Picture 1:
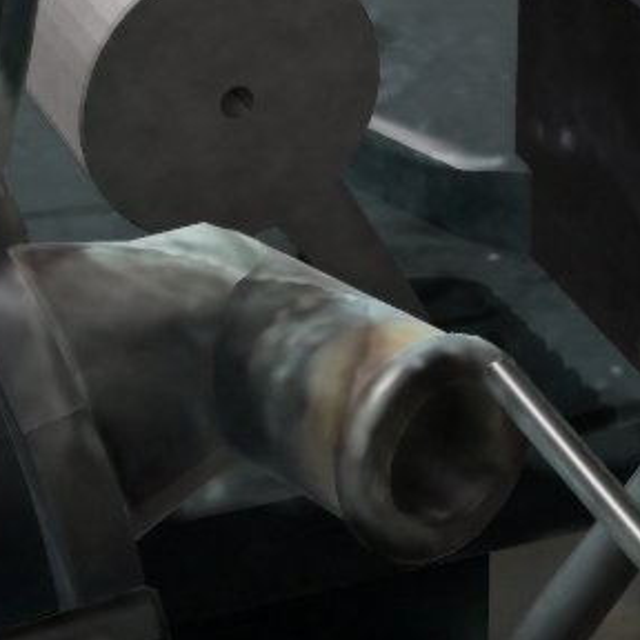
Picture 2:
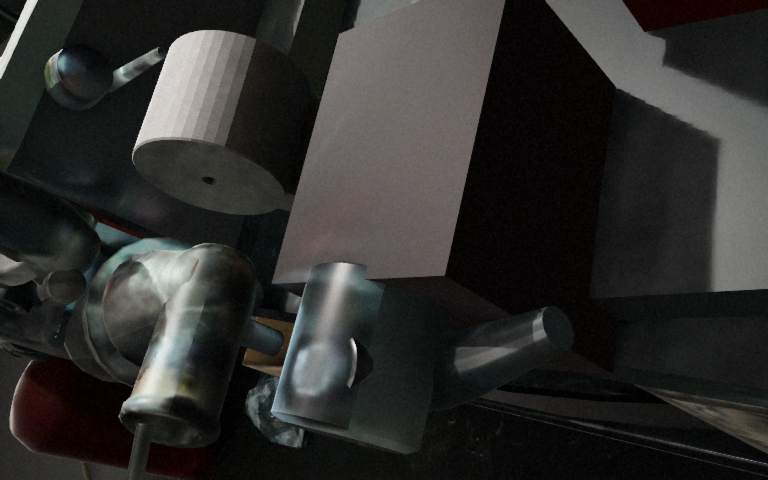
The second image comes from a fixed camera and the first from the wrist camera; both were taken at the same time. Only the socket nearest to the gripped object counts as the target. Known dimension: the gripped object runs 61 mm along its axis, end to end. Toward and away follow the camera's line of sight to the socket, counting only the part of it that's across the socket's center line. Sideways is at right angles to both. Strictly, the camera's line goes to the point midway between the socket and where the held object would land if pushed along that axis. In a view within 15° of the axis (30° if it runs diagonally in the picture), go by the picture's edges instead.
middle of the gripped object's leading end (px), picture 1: (496, 370)
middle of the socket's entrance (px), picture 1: (237, 102)
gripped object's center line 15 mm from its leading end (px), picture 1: (568, 454)
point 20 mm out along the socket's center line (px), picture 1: (295, 163)
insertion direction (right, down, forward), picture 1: [-0.49, -0.47, 0.74]
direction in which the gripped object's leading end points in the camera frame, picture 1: [-0.50, -0.54, 0.67]
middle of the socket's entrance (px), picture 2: (210, 180)
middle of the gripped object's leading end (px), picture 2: (145, 423)
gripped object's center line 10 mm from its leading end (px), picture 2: (137, 464)
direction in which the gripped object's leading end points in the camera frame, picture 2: [0.08, -0.94, 0.33]
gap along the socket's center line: 71.7 mm
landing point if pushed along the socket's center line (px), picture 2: (216, 182)
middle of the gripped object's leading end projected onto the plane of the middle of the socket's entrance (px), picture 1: (245, 109)
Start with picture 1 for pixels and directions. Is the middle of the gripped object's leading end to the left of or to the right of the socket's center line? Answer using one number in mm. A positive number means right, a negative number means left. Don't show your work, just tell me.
0.1
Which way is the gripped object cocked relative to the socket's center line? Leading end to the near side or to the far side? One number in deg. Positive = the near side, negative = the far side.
5.2
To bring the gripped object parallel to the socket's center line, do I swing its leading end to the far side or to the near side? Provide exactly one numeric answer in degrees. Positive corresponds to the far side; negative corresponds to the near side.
5.2
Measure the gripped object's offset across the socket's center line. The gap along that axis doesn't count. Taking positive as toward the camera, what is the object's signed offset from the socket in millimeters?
-1.8 mm
